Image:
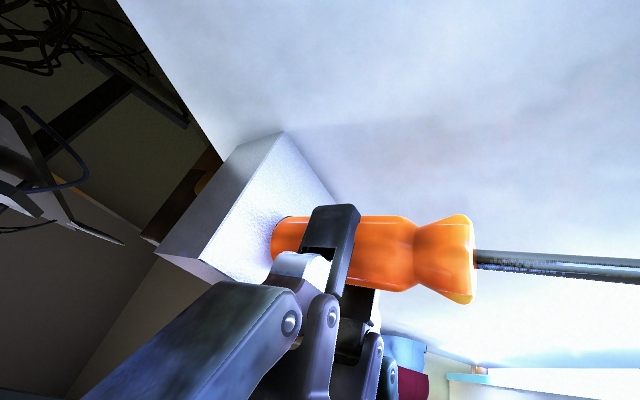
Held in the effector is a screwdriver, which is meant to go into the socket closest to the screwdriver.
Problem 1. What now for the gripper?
Move the screwdriver 6.4 mm away from the camera. Then push it straight in.

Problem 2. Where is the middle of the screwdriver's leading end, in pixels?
(286, 244)

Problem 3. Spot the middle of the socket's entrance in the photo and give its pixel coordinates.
(290, 243)

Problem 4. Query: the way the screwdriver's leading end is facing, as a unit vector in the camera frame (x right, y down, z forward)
[-0.81, 0.05, 0.58]

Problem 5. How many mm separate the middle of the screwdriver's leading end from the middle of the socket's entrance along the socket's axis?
3.0 mm

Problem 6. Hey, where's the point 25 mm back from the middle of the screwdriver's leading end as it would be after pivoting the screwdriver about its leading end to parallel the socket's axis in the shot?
(324, 246)

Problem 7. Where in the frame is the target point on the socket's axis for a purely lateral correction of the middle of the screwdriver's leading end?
(294, 243)

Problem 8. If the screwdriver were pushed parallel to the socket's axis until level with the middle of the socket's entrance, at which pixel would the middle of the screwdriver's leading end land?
(283, 243)
